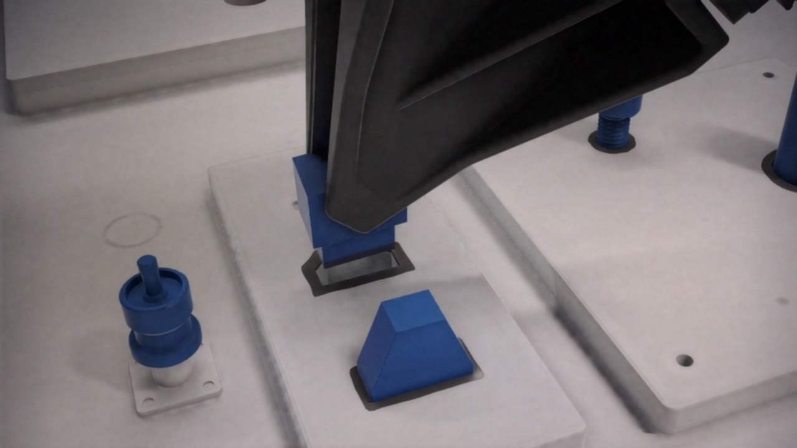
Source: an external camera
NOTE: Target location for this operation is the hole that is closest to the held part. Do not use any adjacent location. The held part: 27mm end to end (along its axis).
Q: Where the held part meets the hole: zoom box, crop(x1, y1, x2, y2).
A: crop(270, 180, 450, 360)
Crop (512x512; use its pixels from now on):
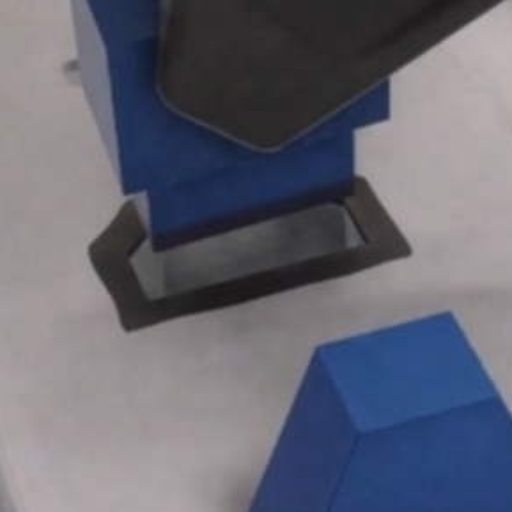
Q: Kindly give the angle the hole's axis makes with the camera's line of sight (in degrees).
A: 51
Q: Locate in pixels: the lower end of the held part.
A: (240, 188)
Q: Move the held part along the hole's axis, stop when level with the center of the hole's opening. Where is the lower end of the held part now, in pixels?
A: (244, 234)
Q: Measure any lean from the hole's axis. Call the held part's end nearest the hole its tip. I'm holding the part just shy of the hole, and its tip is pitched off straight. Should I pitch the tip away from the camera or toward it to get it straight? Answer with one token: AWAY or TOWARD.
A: TOWARD
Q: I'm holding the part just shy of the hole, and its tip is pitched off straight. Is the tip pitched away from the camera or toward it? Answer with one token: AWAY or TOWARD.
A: AWAY
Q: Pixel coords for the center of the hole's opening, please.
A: (241, 235)
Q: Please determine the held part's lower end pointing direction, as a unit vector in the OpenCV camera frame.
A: [0.01, 0.65, 0.76]
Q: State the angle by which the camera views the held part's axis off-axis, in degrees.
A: 39
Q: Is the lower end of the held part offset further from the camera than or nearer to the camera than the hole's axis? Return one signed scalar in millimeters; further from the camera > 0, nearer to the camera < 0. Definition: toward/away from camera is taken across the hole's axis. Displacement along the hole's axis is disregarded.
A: 0
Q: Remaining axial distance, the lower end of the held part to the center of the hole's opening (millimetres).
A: 5 mm
